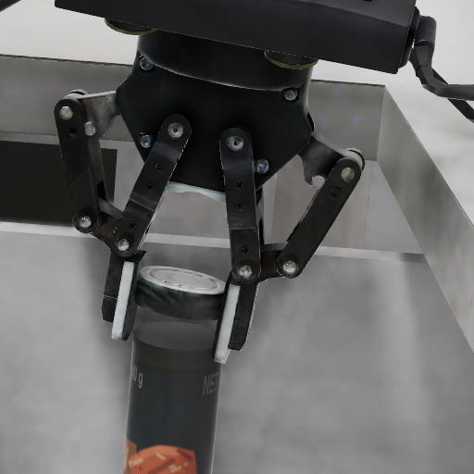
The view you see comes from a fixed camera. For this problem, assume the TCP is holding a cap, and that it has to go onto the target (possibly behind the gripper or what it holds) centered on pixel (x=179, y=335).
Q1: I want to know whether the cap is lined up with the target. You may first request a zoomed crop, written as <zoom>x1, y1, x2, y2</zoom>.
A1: <zoom>70, 240, 260, 430</zoom>
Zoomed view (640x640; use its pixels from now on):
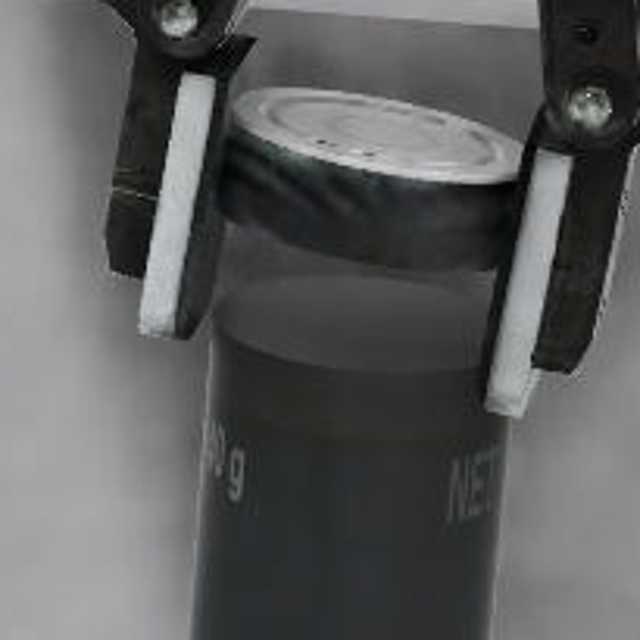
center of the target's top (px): (366, 323)
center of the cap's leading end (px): (363, 226)
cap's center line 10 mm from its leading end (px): (377, 152)
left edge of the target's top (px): (211, 310)
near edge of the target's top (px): (362, 372)
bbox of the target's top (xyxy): [211, 275, 521, 373]
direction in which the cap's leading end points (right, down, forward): [-0.19, 0.96, 0.19]
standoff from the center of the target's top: 13.3 mm
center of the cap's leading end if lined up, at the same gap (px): (374, 225)
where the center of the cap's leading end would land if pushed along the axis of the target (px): (355, 324)
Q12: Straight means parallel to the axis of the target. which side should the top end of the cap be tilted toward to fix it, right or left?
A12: left
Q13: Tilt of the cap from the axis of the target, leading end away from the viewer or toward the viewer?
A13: toward
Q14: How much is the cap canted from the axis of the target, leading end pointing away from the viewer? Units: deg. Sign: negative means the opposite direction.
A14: -3.9
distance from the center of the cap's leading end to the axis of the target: 1.8 mm
